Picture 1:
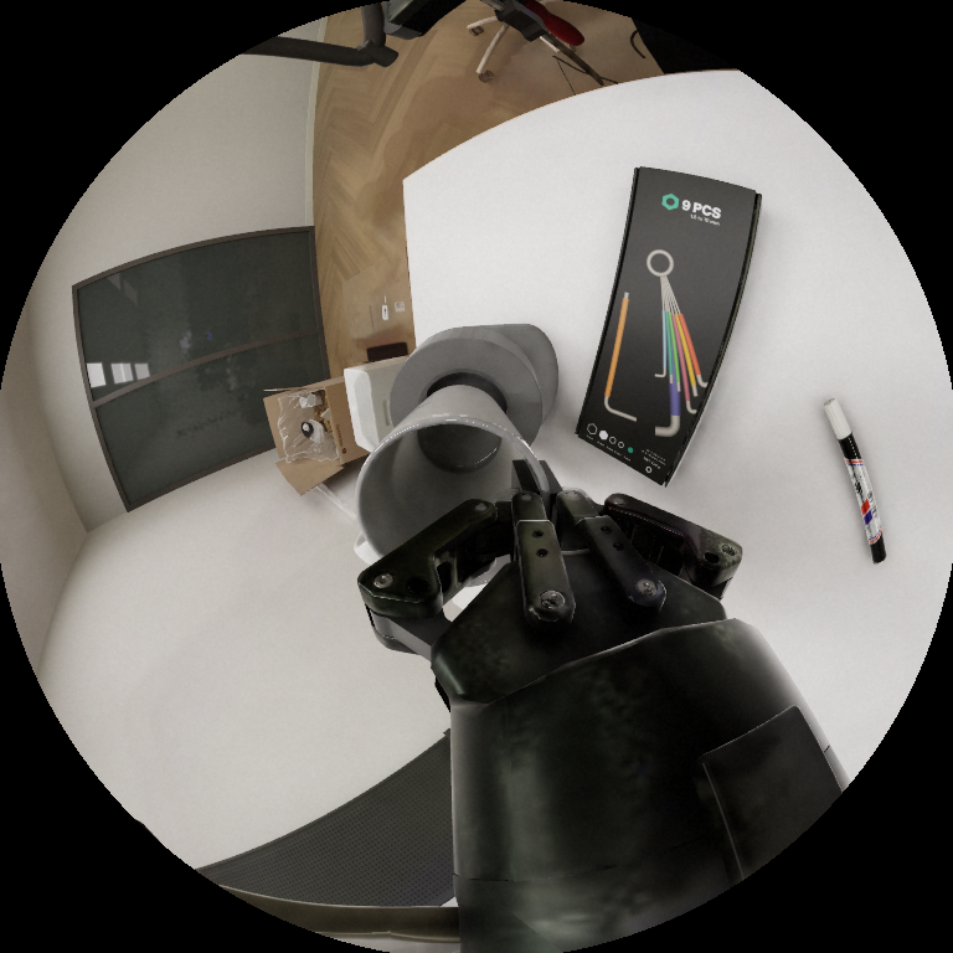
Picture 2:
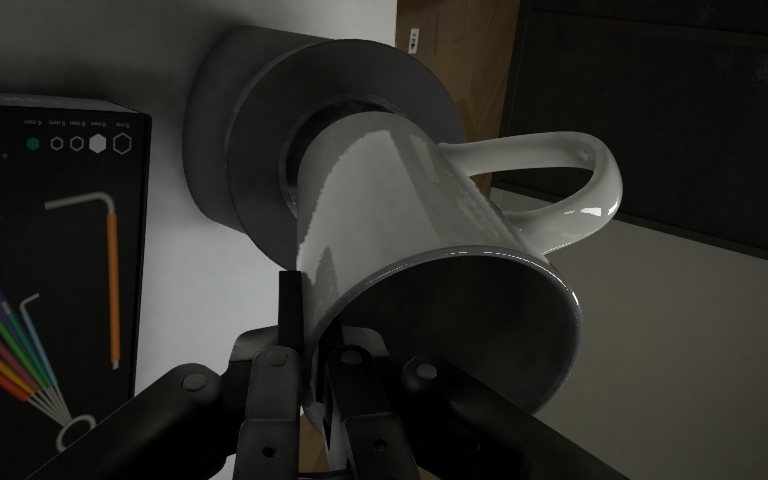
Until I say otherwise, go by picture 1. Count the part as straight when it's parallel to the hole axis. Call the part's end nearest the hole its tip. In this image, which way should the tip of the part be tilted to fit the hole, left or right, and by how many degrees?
Right, 2 degrees
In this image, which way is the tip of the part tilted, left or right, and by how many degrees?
Left, 2 degrees
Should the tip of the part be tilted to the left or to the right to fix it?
The tip should be tilted to the right.
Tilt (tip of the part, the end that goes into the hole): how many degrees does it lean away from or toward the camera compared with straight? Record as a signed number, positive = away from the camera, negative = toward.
14°
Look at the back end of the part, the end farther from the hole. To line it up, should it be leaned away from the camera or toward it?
Away
